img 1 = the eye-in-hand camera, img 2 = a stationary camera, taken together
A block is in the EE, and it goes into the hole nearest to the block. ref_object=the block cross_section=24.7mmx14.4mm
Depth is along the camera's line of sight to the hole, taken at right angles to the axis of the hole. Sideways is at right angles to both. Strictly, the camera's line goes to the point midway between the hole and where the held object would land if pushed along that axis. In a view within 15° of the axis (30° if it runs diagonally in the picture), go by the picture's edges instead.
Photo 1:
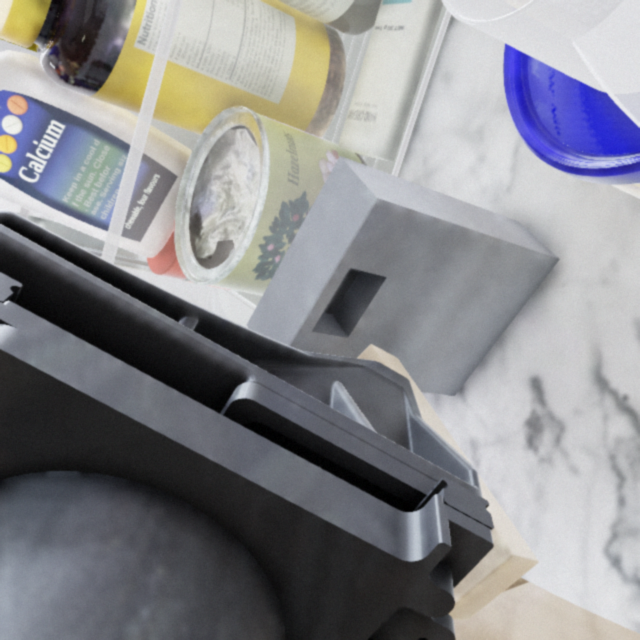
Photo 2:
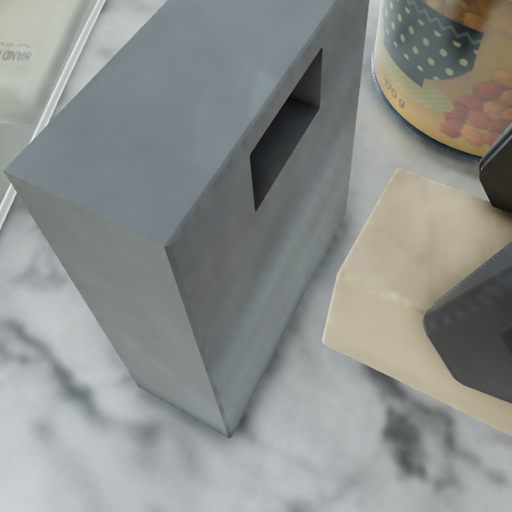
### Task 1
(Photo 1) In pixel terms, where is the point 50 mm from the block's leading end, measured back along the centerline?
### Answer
[437, 506]

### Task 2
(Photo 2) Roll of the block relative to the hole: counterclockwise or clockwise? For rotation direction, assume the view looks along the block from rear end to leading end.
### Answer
clockwise

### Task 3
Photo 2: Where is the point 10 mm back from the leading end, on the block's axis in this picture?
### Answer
[428, 278]

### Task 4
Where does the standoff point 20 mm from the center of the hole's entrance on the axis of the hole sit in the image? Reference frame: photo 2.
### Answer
[406, 171]

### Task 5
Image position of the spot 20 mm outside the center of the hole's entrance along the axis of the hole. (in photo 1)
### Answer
[376, 345]

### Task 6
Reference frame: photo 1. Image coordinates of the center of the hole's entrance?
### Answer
[348, 304]

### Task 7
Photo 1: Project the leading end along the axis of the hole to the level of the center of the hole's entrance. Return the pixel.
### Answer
[333, 339]

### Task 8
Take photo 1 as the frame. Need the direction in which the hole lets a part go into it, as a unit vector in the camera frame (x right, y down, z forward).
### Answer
[-0.39, -0.62, 0.68]

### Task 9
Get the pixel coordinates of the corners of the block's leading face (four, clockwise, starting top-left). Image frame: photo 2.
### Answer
[396, 165], [378, 232], [320, 344], [336, 273]

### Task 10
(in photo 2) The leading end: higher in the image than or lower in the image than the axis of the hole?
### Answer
lower

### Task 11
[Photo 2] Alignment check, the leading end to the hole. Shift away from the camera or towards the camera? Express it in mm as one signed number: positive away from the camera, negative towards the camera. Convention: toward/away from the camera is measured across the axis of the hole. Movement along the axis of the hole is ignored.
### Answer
5.8

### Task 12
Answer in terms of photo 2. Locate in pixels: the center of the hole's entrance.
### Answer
[289, 128]

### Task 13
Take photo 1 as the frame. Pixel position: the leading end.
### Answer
[357, 377]

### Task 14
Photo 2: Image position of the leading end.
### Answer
[360, 250]

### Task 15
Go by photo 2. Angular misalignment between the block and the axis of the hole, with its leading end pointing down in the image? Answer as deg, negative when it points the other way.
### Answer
-0.2

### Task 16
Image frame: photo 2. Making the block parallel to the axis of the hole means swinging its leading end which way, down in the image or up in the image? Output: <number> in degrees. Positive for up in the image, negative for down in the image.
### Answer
-0.2

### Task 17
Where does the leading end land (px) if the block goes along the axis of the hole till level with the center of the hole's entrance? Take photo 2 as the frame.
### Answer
[248, 203]
